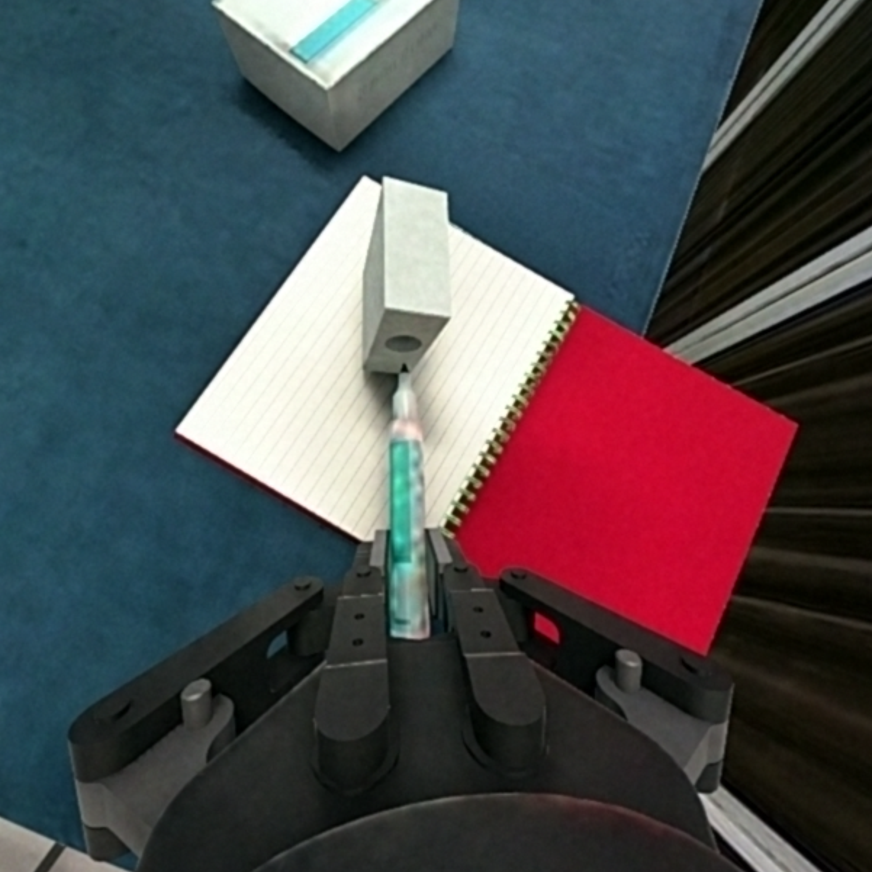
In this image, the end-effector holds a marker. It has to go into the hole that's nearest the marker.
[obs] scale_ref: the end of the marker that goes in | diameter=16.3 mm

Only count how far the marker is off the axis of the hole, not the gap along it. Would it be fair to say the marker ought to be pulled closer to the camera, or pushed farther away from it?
pulled
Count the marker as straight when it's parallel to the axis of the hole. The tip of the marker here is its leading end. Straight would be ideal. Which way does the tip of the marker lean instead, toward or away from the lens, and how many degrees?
Away from the lens, 3°
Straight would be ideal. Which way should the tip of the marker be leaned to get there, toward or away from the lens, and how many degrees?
Toward the lens, 3°
